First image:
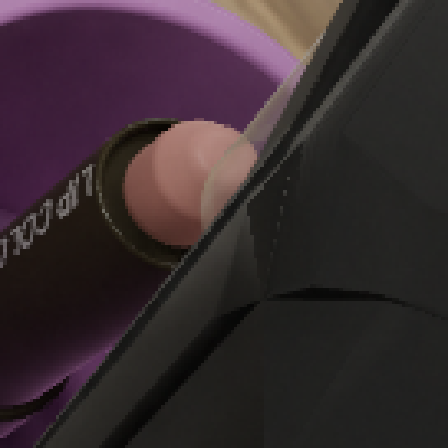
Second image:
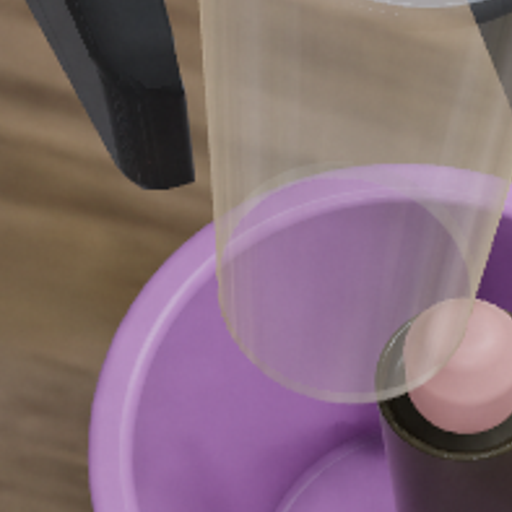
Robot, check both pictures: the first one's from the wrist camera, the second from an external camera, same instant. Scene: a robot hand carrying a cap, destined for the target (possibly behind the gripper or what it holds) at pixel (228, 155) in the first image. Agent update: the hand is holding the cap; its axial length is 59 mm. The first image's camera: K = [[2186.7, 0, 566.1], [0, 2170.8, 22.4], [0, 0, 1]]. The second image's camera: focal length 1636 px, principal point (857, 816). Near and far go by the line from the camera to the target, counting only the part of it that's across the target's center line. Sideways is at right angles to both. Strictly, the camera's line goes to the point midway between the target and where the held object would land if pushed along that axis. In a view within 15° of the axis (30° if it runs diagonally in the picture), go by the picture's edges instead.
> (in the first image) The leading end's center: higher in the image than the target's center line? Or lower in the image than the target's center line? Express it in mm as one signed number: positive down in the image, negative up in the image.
+9.5
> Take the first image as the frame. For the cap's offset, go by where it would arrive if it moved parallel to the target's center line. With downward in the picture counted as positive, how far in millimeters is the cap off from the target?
+9.5 mm
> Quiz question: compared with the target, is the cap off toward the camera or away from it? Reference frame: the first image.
Away from it
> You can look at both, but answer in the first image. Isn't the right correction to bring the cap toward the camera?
Yes
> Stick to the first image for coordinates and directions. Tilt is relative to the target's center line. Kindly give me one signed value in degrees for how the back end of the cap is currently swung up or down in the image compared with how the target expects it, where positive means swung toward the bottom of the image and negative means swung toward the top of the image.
-9°
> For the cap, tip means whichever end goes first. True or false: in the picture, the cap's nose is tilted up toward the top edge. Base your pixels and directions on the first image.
False
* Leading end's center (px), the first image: (308, 232)
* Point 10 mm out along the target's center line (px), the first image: (284, 113)
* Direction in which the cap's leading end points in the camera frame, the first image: [-0.51, 0.54, 0.67]
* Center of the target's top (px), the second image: (464, 330)
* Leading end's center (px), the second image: (347, 290)
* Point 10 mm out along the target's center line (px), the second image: (460, 273)
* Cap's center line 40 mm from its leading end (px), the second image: (370, 41)
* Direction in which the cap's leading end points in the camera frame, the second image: [-0.33, 0.07, 0.94]
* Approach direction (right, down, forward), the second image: [-0.20, 0.17, 0.97]
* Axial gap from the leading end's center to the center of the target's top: 1.7 mm
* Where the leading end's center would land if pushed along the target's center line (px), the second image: (349, 299)
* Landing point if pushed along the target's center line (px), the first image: (298, 238)
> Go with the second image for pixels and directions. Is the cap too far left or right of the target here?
left
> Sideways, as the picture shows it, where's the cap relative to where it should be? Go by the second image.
Too far left
